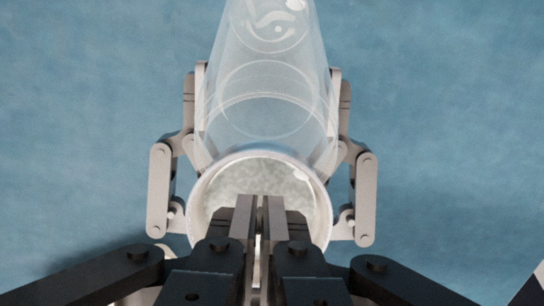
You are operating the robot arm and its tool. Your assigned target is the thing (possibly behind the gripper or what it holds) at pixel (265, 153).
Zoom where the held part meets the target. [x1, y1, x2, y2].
[100, 16, 390, 306]
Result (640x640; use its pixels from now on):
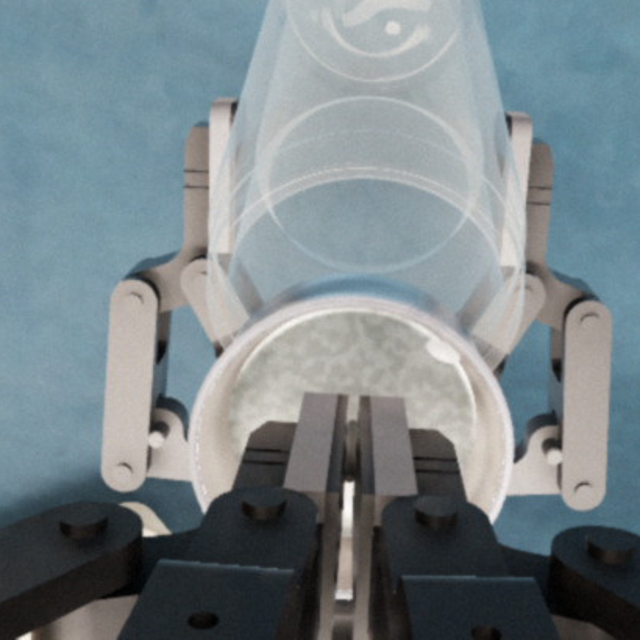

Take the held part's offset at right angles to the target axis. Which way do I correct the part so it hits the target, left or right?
right

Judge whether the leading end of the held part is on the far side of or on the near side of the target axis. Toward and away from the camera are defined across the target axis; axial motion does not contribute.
far side

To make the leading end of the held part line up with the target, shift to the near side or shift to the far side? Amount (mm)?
4 mm to the near side

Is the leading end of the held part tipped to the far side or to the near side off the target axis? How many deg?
19.3 degrees to the far side

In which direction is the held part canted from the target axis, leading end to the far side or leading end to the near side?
far side
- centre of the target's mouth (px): (365, 303)
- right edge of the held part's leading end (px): (488, 408)
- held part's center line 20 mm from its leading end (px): (351, 450)
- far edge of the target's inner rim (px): (360, 410)
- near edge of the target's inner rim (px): (370, 179)
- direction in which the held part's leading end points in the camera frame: [0.00, -0.27, 0.96]
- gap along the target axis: 25 mm
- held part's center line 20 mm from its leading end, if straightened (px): (350, 486)
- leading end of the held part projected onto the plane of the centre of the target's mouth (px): (357, 319)
